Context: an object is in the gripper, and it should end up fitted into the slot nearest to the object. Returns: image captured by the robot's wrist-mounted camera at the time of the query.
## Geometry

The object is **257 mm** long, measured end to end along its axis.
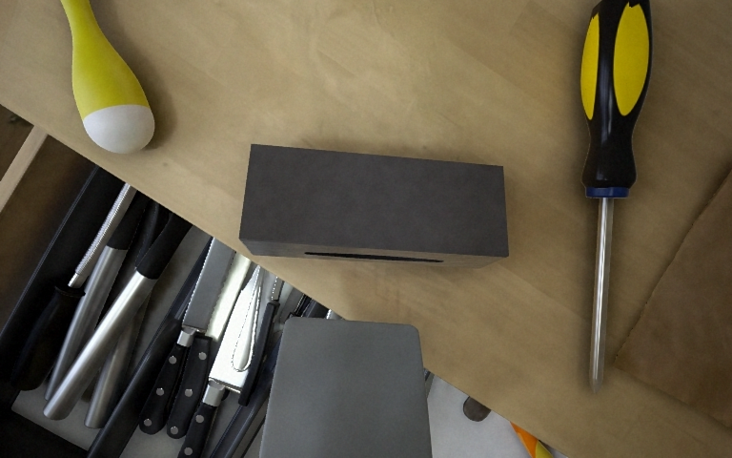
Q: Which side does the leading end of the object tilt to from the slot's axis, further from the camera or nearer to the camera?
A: further

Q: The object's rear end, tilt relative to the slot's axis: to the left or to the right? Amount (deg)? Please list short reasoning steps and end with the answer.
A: Leading end at x=352, y=320
30 mm back along its center line: x=350, y=397
If it were straight, that would be at x=349, y=399
The difference has a component of 1.7 px to the right
At about 2.68 px/mm, that's 1.7 / 2.68 = 0.6 mm
Its rear end leans asin(0.6 / 30) = 1° that way, so its leading end points to the left
=> right, 1°

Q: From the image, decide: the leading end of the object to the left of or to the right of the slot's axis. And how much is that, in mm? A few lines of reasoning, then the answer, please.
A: Leading end at x=352, y=320, slot at x=375, y=257
Gap along the axis ≈ 26.8 mm
Pushed straight in, it lands at x=355, y=255
Its miss has a component of 19.5 px to the left
Scale that way ≈ 2.33 px/mm
Offset = 19.5 / 2.33 = 8.4 mm
=> left, 8.4 mm
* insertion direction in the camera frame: [0.04, -0.96, 0.27]
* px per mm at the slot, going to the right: 2.3
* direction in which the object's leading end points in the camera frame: [0.01, -0.78, 0.62]
